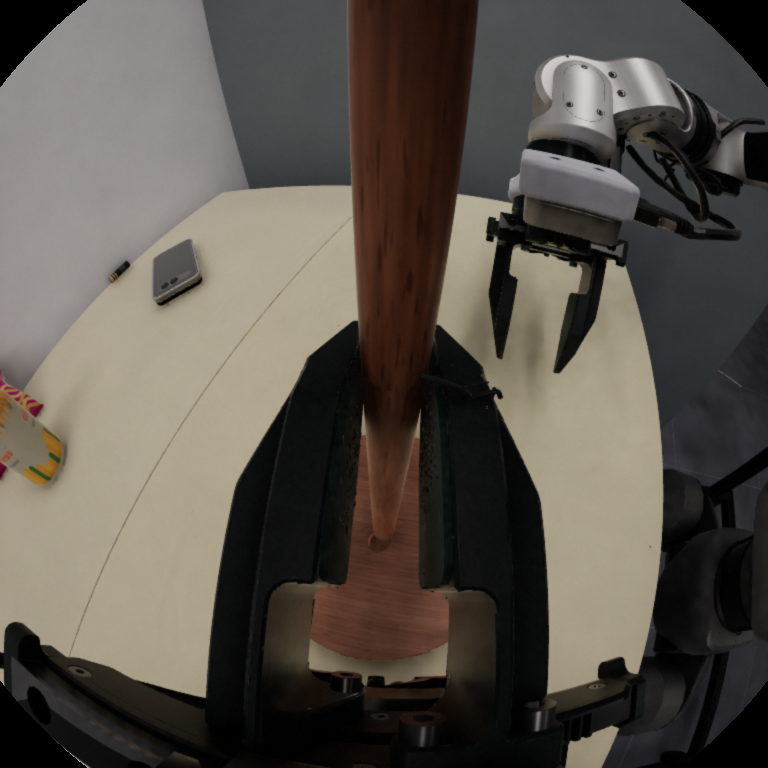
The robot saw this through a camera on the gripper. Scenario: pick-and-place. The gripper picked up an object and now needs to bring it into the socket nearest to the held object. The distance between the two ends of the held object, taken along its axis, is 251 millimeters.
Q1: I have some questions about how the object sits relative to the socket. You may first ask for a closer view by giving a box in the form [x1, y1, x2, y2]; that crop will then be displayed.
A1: [330, 480, 430, 580]
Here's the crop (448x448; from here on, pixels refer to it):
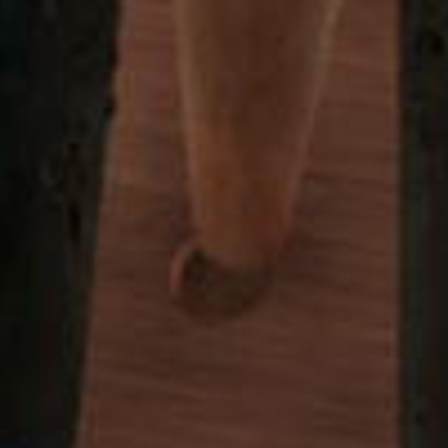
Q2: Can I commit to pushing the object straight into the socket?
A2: No. Tilt the object's top 5° left, pivoting on its leading end. Shift the object 0.003 m left and 0.006 m toward the bottom of the picture. Then guide it straight in.
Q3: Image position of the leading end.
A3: (240, 226)
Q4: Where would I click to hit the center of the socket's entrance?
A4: (217, 272)
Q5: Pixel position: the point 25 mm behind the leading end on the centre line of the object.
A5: (243, 186)
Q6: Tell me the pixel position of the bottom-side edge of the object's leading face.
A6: (240, 270)
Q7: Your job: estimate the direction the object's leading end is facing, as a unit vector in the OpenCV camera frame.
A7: [-0.01, 0.58, 0.81]
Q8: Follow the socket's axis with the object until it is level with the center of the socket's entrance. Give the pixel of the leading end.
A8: (242, 230)
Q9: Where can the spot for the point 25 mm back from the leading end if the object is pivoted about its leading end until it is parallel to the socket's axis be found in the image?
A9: (223, 185)
